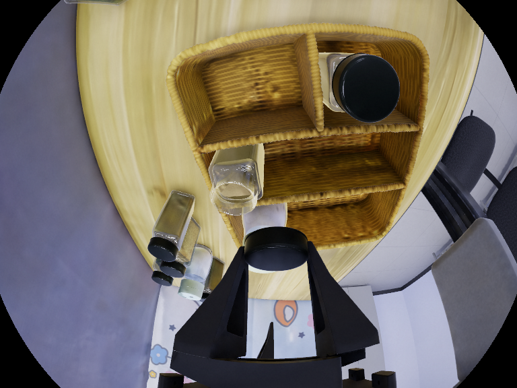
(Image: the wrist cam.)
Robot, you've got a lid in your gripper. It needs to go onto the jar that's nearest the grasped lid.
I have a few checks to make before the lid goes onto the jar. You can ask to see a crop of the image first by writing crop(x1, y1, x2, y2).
crop(200, 120, 390, 310)
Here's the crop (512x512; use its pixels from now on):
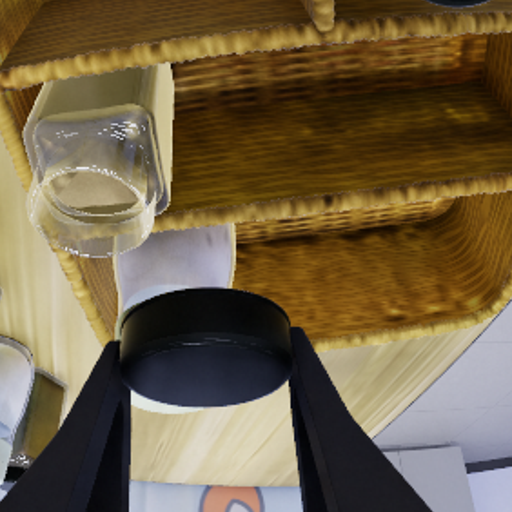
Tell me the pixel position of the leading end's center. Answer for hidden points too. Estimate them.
(205, 332)
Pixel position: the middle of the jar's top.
(88, 216)
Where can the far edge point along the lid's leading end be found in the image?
(194, 367)
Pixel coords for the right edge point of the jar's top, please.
(154, 221)
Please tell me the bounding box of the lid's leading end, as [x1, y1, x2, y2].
[120, 286, 290, 367]
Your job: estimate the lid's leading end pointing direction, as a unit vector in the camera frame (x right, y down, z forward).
[0.03, -0.73, 0.68]
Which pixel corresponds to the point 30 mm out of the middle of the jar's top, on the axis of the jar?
(73, 298)
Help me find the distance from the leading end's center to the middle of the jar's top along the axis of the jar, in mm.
32.3 mm
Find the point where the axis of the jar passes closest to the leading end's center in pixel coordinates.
(71, 306)
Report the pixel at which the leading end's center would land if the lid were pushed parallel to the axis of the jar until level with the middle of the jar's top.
(203, 242)
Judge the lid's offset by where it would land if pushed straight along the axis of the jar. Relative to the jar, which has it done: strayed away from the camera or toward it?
away
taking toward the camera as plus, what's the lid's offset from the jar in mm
-7.0 mm
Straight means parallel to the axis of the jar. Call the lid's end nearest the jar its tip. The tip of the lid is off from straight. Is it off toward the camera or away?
toward
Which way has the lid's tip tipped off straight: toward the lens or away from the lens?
Toward the lens, by 6°.
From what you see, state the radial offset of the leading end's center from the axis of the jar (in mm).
34.6 mm
